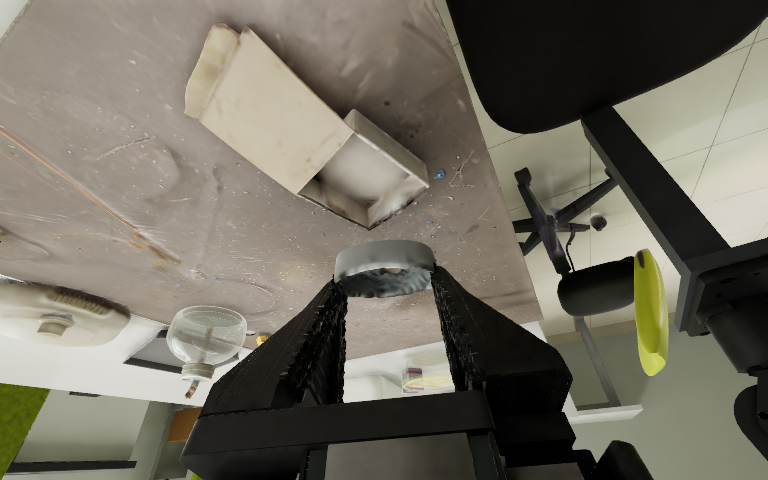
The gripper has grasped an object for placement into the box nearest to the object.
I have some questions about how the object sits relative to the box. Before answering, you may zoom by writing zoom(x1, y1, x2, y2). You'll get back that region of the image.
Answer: zoom(240, 70, 520, 350)
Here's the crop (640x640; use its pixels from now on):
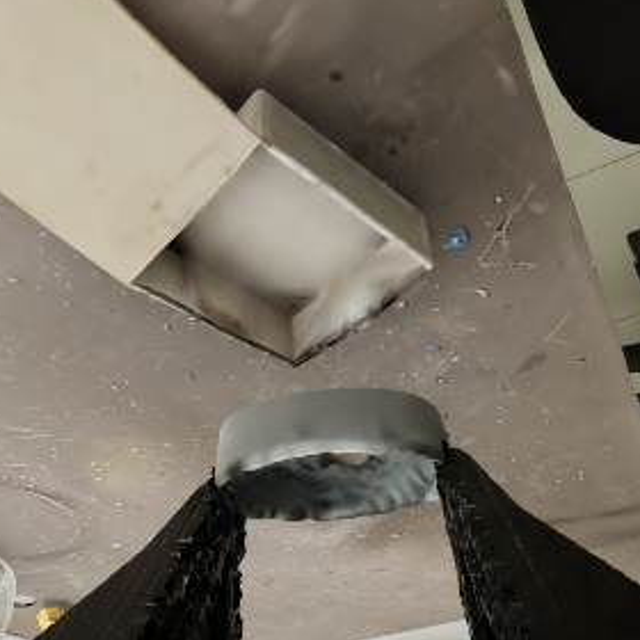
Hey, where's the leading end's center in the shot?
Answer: [333, 430]
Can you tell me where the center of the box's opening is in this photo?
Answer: [279, 273]
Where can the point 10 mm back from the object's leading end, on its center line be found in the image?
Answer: [337, 475]
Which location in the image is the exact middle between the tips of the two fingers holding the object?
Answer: [336, 479]
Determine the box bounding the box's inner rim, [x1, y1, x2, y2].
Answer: [128, 144, 430, 365]
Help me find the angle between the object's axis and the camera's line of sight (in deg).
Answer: 70 degrees
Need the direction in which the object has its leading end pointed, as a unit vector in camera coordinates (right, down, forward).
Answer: [-0.09, -0.91, 0.40]
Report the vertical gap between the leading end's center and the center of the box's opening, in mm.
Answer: 39.5 mm
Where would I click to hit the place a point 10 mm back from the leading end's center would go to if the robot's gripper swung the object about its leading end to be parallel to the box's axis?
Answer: [335, 471]
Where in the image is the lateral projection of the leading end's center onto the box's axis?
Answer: [281, 412]
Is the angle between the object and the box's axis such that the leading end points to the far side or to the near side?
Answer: Near side
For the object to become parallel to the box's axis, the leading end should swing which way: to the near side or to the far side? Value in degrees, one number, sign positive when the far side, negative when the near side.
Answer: +12
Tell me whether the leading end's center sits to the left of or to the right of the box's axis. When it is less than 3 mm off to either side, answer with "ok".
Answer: Right
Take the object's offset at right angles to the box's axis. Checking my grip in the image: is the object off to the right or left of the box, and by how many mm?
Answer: Right, 10.7 mm
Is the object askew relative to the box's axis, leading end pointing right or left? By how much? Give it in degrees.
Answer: Left, 2 degrees
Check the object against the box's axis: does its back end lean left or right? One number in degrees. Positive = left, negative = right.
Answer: -2
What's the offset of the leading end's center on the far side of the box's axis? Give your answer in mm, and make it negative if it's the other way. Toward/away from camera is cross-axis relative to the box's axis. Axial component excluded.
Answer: +7.9
